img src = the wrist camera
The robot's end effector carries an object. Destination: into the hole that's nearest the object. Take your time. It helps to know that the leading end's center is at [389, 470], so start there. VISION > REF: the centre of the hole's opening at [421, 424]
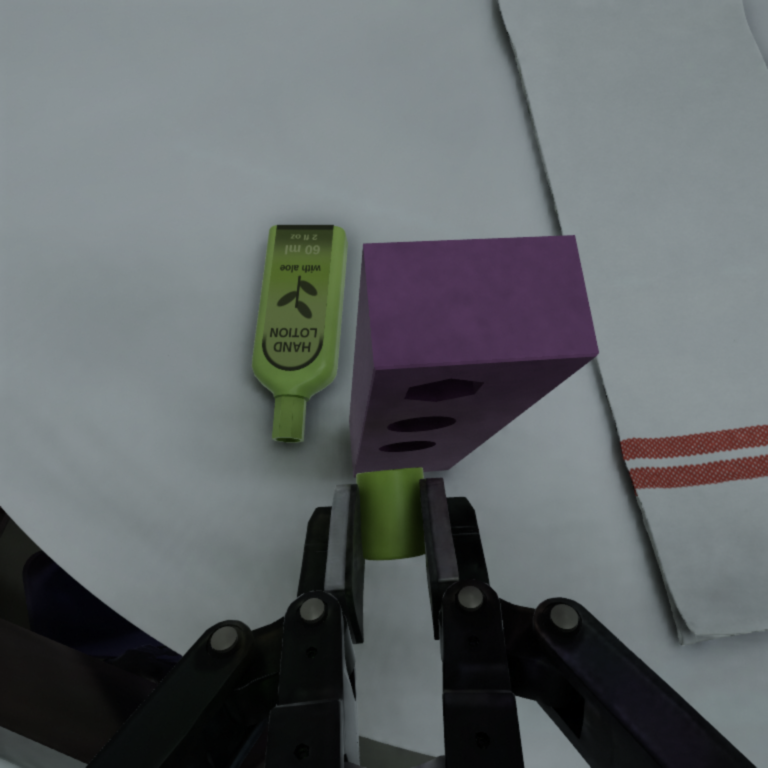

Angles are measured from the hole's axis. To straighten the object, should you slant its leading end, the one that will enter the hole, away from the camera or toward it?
away
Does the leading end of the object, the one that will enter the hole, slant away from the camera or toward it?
toward
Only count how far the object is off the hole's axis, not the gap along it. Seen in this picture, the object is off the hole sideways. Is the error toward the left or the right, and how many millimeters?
Toward the left, 11 mm
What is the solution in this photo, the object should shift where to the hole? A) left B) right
B
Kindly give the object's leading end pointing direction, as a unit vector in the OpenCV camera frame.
[-0.10, -0.98, 0.18]
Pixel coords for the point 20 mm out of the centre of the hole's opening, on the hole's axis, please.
[428, 491]
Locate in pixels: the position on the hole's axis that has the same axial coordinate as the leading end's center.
[426, 467]
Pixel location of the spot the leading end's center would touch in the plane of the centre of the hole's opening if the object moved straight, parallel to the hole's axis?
[385, 426]
